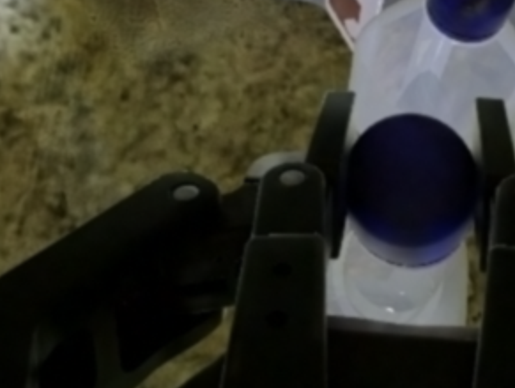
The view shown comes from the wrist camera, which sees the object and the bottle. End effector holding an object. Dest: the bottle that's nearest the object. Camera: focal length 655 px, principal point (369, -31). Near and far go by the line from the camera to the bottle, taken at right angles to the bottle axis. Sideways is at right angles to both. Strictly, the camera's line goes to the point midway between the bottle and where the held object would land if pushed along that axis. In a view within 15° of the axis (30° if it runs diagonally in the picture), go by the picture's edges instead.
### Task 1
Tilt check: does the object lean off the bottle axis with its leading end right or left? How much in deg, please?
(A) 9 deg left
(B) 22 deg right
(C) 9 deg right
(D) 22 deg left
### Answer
C

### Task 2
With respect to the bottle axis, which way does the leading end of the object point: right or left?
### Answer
right

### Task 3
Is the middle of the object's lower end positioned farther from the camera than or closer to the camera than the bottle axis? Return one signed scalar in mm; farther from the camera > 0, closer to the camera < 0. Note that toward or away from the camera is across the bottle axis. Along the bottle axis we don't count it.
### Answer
6.2

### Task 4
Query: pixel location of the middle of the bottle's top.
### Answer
(396, 256)

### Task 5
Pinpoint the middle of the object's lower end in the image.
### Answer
(410, 202)

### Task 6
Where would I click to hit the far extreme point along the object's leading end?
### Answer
(437, 148)

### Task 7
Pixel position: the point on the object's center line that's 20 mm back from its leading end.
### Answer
(409, 171)

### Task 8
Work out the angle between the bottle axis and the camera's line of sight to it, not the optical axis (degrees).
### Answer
16 deg

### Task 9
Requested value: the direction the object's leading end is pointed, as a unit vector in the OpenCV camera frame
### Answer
[0.06, 0.62, 0.78]

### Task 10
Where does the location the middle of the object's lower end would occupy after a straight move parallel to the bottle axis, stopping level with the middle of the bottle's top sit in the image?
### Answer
(397, 229)

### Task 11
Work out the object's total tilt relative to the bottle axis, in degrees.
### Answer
10 deg
